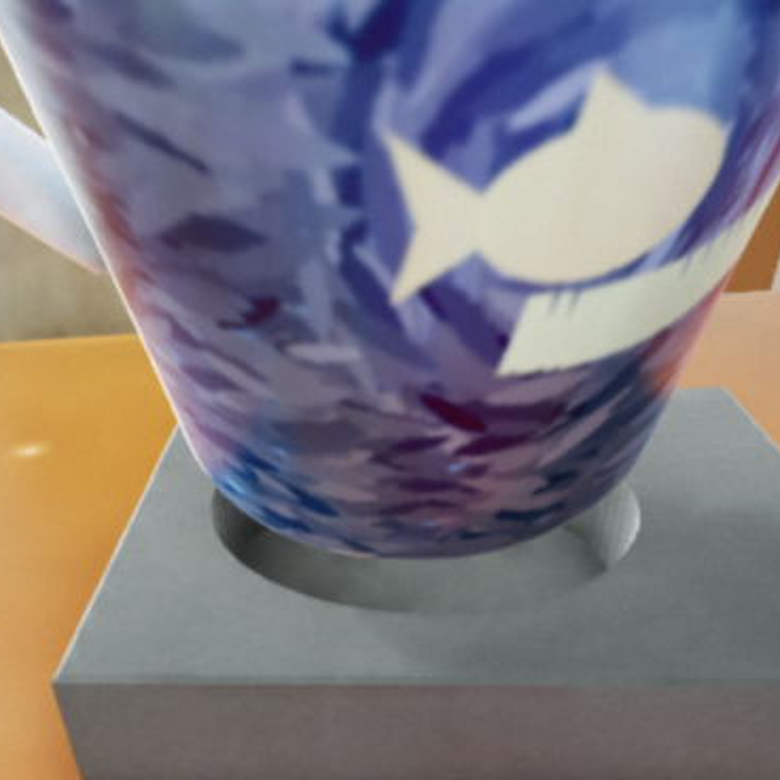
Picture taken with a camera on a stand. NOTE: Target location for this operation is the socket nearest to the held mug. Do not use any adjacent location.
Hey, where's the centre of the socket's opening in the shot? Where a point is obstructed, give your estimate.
(421, 494)

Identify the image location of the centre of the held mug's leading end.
(414, 408)

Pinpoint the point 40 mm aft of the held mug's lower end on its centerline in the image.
(418, 86)

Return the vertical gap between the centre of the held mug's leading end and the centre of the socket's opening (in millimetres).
19 mm

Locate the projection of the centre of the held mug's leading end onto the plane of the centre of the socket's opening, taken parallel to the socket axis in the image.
(411, 523)

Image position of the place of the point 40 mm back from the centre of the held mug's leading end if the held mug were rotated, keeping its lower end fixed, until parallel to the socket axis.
(425, 66)

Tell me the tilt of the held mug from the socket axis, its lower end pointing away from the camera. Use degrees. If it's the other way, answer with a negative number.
14

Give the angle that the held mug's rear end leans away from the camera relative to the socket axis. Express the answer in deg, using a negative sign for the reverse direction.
-14

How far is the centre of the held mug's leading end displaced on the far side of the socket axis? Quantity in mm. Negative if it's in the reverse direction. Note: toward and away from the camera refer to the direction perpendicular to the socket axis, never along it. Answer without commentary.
-10

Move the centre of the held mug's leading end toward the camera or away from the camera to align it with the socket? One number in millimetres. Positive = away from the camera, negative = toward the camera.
10
